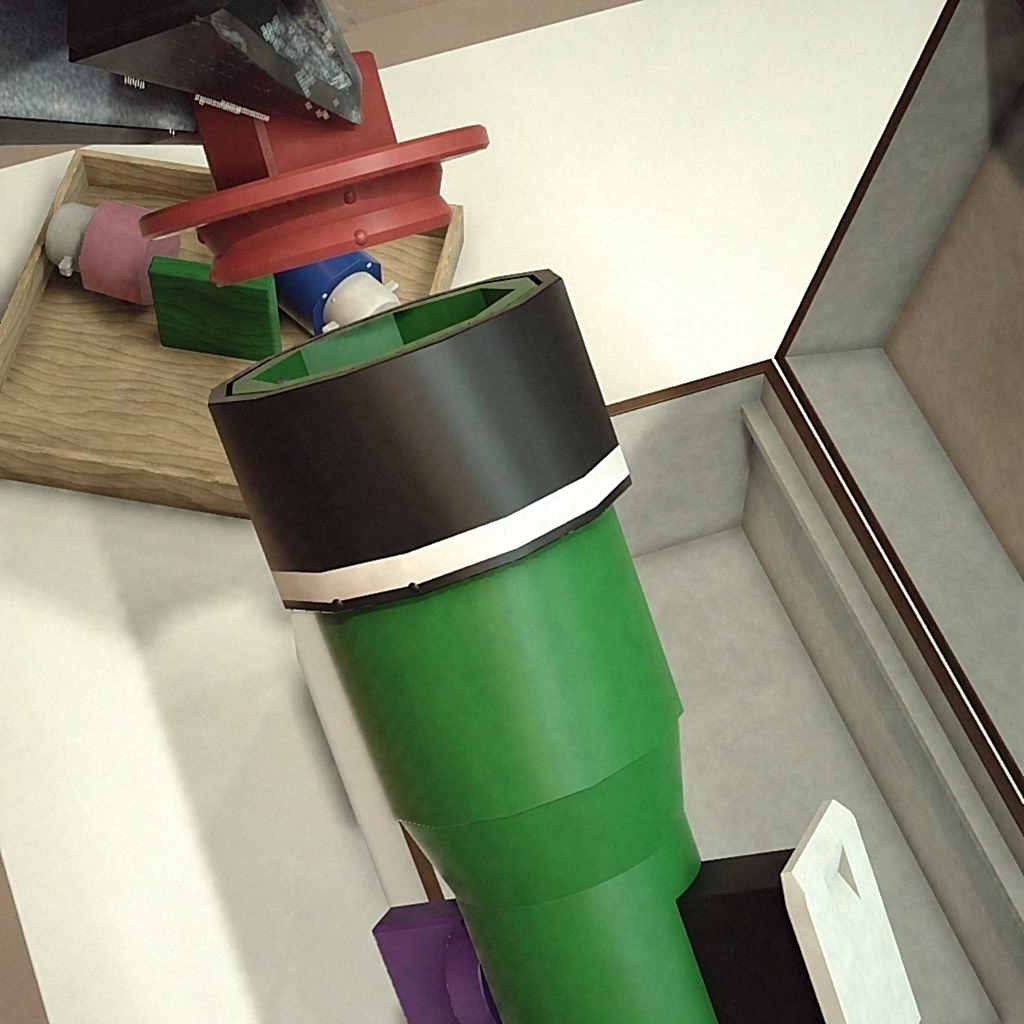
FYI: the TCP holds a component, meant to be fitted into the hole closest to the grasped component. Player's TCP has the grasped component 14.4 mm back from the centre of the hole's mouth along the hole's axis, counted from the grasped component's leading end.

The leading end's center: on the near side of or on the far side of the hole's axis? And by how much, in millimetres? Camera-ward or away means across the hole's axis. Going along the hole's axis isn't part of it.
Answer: far side, 2 mm
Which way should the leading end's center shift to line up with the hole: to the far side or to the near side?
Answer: near side
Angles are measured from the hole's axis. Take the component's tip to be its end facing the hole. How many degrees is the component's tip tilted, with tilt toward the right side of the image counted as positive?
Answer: -4°
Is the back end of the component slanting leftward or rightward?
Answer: It slants rightward.
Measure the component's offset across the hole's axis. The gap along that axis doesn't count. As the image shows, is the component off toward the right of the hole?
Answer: No
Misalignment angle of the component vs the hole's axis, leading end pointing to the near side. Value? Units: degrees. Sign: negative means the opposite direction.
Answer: 4
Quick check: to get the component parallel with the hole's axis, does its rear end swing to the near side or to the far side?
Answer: near side
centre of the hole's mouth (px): [383, 333]
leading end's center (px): [335, 255]
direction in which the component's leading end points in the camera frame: [0.26, 0.95, 0.14]
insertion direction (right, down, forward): [0.33, 0.92, 0.22]
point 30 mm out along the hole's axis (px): [319, 157]
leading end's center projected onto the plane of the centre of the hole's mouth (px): [365, 338]
